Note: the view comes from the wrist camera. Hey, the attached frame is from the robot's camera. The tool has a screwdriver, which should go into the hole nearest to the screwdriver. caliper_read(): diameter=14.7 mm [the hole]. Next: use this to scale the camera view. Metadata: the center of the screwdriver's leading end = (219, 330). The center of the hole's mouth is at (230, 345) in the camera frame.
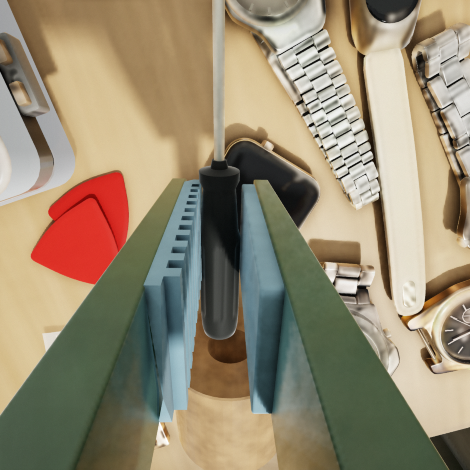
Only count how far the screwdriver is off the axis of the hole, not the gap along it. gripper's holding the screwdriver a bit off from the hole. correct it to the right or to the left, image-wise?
to the right

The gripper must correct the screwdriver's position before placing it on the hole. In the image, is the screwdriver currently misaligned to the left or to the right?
To the left

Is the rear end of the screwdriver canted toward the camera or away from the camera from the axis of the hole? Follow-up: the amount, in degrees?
toward, 1°

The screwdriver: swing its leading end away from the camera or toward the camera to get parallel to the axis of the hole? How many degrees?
toward, 1°

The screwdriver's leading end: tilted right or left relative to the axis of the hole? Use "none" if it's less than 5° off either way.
none

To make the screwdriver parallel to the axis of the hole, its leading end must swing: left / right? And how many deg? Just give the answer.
right, 1°

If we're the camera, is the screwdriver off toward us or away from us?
toward us

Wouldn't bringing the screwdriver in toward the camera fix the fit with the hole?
No

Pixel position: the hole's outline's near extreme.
(231, 363)

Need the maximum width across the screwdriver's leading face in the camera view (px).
32 px

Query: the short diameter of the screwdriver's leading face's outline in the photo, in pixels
23 px

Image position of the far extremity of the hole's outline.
(229, 328)

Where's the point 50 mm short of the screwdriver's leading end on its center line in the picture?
(218, 159)

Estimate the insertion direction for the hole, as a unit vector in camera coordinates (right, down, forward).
[0.00, 0.90, 0.44]

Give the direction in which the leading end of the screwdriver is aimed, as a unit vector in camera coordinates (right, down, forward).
[-0.02, 0.89, 0.46]

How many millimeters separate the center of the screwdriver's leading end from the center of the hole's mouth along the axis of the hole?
11 mm

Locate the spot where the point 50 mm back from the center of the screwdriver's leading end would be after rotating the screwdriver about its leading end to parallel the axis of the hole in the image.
(214, 158)

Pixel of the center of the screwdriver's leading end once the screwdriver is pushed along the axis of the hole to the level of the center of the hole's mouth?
(220, 357)
